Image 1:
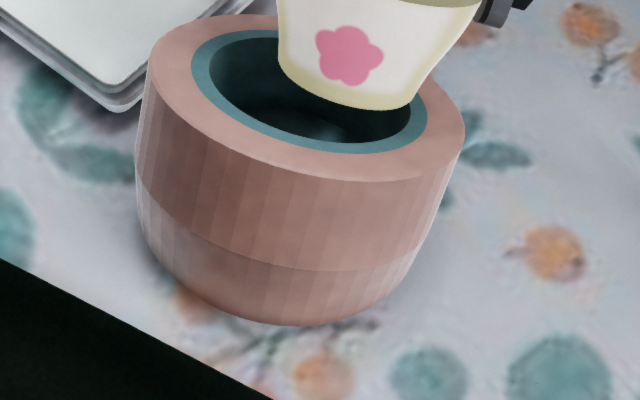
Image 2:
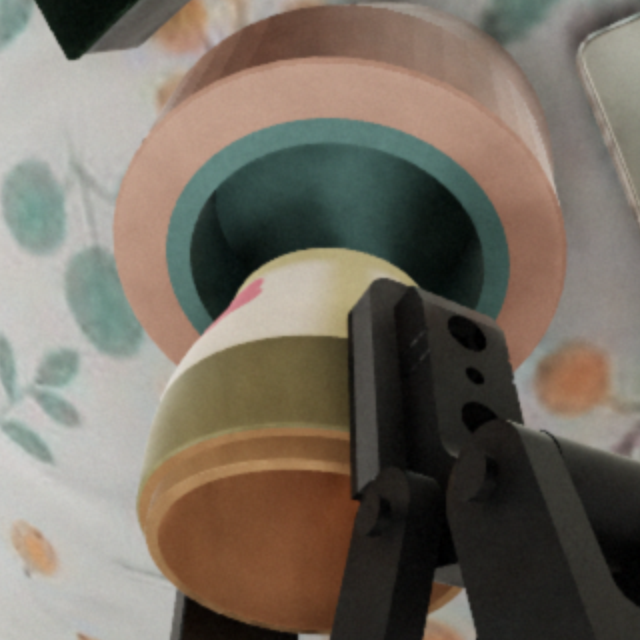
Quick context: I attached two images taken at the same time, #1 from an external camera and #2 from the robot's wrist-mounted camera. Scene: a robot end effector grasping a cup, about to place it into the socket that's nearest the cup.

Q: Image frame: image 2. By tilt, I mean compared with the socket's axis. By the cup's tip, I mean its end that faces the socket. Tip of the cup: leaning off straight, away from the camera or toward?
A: Toward
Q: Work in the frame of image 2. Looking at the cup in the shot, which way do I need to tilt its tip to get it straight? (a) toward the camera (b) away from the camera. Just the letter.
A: b
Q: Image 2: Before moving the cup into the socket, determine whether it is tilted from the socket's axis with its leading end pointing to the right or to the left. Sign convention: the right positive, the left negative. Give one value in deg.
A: -2
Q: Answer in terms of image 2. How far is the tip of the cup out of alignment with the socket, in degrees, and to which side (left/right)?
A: 2 degrees, left
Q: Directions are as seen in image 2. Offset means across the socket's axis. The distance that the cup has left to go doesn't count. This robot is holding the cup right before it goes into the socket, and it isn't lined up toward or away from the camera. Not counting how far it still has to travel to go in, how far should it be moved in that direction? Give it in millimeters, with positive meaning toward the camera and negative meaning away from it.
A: +10.5 mm
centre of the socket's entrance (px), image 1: (311, 86)
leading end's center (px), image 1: (345, 76)
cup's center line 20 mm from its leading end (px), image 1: (365, 11)
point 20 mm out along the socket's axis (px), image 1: (328, 21)
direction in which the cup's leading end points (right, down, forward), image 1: [-0.26, 0.82, 0.50]
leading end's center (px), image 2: (332, 325)
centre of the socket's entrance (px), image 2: (335, 274)
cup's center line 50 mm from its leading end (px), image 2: (312, 531)
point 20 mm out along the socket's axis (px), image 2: (325, 340)
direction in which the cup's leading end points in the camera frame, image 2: [0.09, -0.48, 0.88]
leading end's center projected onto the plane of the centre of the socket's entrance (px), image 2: (333, 316)
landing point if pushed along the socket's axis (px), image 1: (343, 85)
